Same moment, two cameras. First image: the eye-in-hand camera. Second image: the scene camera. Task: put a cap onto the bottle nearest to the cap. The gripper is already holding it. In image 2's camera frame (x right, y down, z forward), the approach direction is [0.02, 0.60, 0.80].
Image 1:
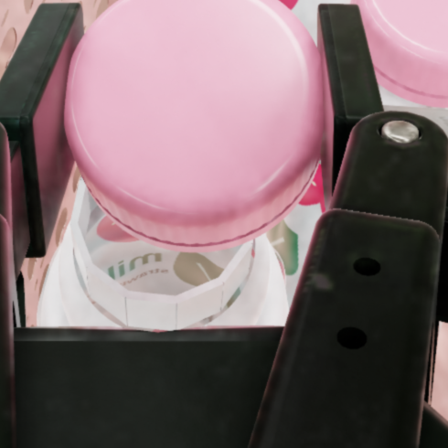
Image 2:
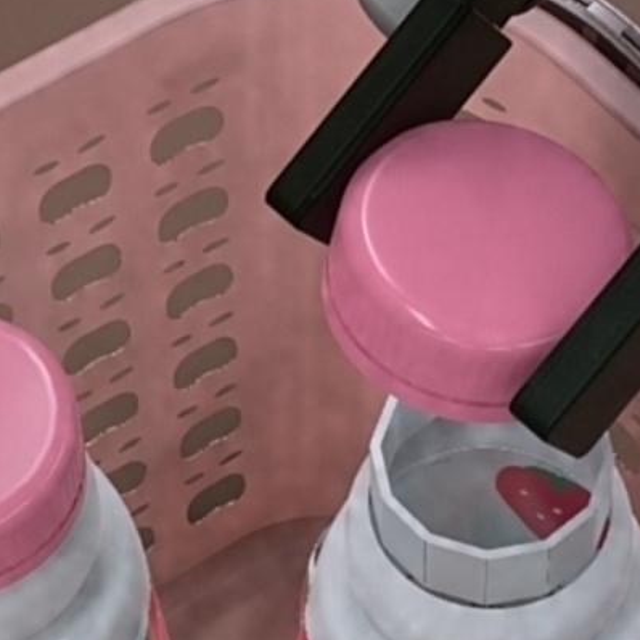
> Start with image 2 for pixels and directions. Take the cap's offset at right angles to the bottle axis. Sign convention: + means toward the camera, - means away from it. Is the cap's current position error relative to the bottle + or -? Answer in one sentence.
The error is -.
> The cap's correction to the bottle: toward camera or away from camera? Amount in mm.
Toward camera, 4.4 mm.
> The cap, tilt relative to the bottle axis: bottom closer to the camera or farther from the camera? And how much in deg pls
5° closer
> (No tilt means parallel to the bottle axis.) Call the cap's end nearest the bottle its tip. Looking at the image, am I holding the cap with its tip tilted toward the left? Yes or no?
Yes
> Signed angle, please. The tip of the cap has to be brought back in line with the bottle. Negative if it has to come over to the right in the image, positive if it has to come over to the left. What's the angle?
-9°
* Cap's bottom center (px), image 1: (199, 124)
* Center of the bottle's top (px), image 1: (164, 210)
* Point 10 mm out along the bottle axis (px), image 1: (164, 184)
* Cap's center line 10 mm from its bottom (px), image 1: (196, 101)
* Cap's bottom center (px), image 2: (468, 301)
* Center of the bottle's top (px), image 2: (492, 451)
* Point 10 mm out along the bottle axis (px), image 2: (494, 414)
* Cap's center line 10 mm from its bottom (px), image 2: (482, 255)
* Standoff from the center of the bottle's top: 31.9 mm
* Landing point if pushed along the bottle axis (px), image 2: (464, 423)
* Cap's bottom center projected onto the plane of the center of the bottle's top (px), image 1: (196, 214)
